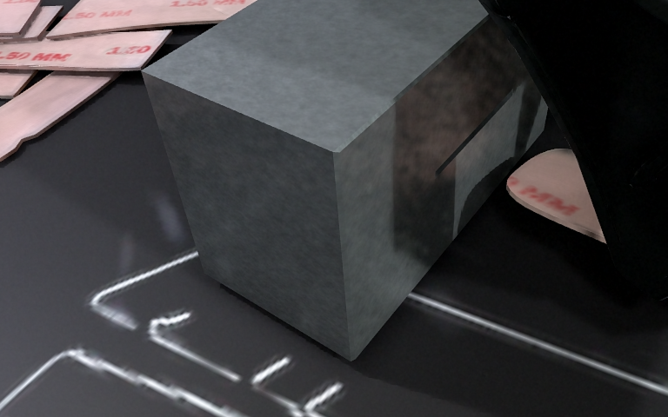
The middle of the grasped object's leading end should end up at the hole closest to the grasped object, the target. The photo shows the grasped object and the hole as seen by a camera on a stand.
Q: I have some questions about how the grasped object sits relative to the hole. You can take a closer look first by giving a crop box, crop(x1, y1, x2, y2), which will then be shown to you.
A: crop(380, 20, 640, 280)
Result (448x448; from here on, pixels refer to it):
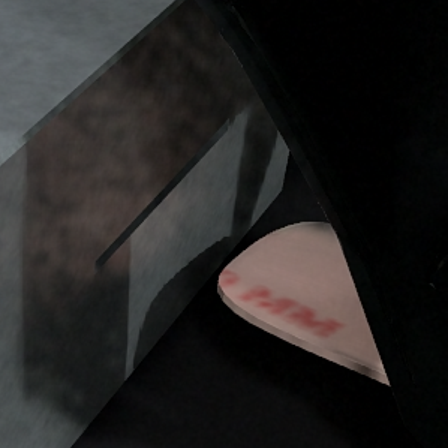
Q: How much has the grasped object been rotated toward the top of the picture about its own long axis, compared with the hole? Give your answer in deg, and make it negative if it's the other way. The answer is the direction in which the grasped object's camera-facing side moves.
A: 12
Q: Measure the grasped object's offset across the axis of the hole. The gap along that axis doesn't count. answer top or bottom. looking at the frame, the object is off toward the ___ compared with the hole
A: bottom
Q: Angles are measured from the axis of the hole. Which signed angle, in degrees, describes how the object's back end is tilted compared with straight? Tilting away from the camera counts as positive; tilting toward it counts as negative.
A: -4°
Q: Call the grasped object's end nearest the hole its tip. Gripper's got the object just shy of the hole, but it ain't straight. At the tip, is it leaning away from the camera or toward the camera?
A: Away
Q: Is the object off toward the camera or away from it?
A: away
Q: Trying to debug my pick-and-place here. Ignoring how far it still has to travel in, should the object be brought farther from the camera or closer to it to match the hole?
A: Closer
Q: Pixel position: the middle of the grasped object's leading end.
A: (245, 252)
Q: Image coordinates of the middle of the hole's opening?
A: (166, 191)
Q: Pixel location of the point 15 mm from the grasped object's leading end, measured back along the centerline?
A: (331, 283)
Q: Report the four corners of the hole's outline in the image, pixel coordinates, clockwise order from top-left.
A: (229, 118), (227, 130), (94, 274), (95, 261)
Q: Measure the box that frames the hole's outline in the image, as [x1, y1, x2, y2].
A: [94, 118, 229, 274]
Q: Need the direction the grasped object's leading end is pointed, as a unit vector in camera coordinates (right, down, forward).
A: [-0.77, -0.36, 0.53]
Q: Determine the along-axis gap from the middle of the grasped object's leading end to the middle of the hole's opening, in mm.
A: 9 mm
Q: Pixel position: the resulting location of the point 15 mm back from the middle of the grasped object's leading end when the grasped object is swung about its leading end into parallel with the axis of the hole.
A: (332, 285)
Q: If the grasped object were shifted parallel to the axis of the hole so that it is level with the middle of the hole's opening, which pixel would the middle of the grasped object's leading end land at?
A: (196, 234)
